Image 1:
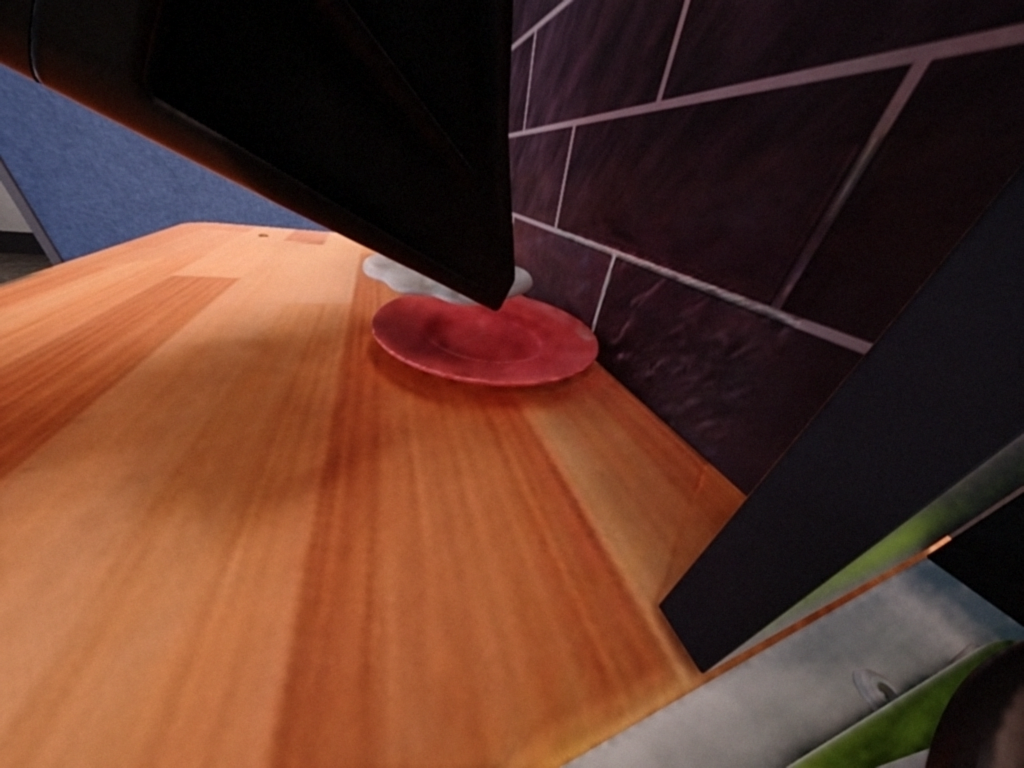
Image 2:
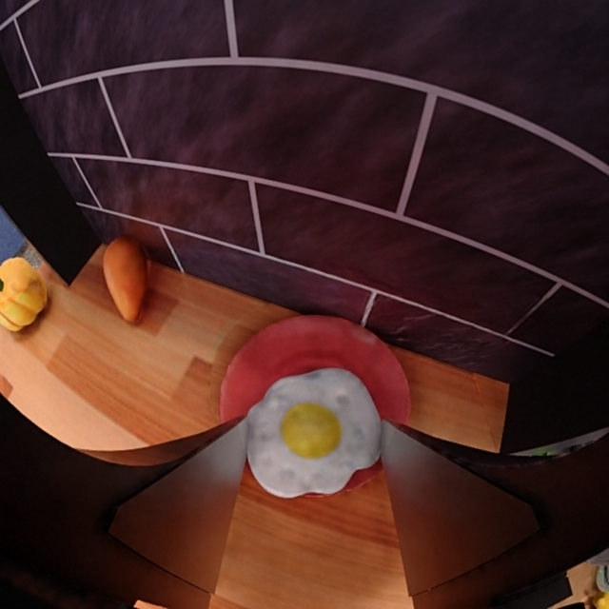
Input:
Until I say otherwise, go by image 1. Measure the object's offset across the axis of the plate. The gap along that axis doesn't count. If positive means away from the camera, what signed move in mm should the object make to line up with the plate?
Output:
+7.9 mm
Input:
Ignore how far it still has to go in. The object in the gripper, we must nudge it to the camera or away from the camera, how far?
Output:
Away from the camera, 7.9 mm.
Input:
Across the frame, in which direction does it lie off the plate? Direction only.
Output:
left
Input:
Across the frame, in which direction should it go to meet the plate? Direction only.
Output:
right
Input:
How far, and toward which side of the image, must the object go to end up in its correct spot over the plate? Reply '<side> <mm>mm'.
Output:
right 16.5mm
